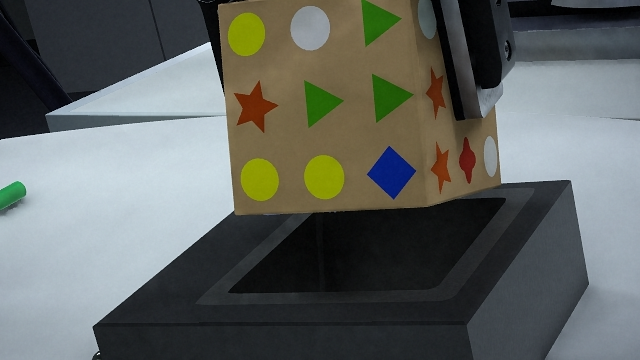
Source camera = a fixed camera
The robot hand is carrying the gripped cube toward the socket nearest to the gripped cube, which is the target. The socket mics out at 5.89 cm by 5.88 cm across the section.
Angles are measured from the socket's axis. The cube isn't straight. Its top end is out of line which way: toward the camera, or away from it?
away
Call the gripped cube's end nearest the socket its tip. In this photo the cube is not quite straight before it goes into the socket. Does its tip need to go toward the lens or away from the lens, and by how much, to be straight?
Away from the lens, 15°
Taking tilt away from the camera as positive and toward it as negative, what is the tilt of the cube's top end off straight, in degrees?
+15°
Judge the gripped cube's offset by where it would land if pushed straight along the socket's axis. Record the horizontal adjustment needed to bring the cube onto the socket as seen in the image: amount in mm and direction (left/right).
2.8 mm left
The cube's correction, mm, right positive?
-2.8 mm
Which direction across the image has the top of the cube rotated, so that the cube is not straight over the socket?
Right
